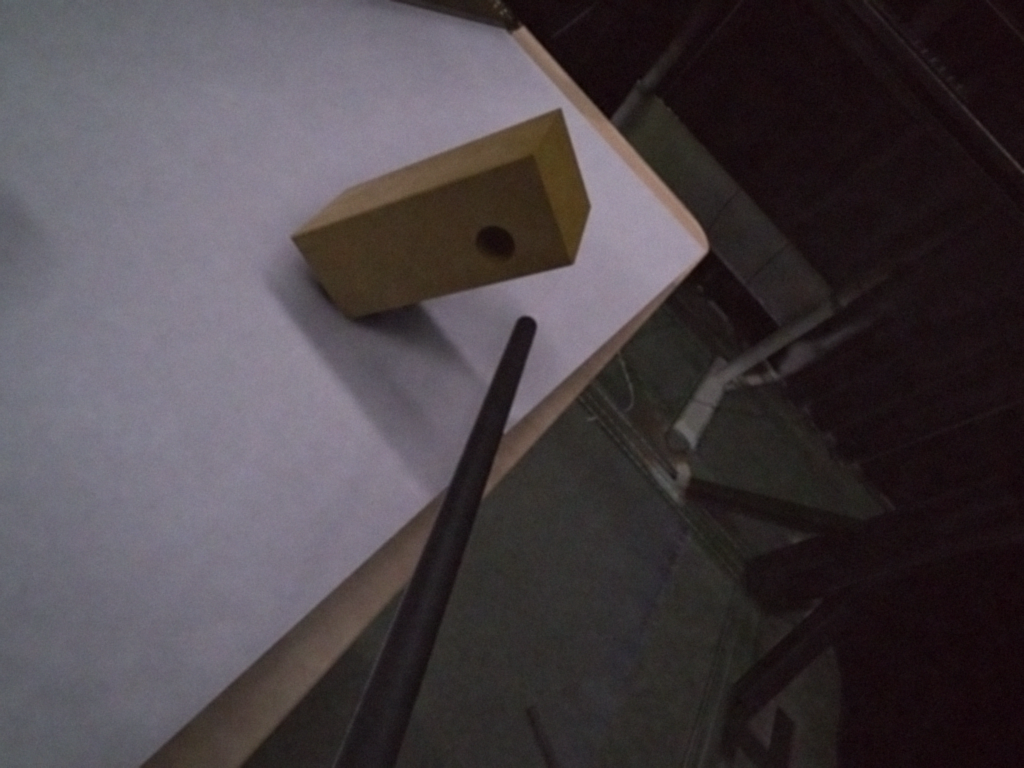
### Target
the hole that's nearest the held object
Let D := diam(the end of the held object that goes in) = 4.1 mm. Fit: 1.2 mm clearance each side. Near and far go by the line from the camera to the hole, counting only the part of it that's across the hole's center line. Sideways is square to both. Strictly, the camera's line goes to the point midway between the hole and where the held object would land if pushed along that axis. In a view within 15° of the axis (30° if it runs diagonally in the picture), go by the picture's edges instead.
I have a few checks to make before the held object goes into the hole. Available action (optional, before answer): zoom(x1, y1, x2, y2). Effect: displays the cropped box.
zoom(350, 190, 660, 500)
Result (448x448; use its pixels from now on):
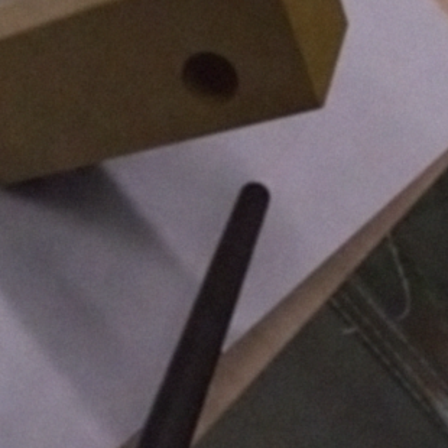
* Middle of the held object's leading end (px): [256, 191]
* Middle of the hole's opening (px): [210, 79]
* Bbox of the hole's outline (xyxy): [182, 51, 238, 105]
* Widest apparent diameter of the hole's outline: 60 px
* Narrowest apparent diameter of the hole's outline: 51 px
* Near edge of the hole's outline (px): [219, 54]
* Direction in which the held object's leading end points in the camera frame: [0.23, -0.65, 0.72]
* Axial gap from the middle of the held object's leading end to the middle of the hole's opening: 1.6 mm
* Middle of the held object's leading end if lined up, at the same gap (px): [206, 86]
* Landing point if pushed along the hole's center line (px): [259, 183]

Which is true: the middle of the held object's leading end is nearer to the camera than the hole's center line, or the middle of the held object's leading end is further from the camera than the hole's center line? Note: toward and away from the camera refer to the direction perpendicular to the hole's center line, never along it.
Further
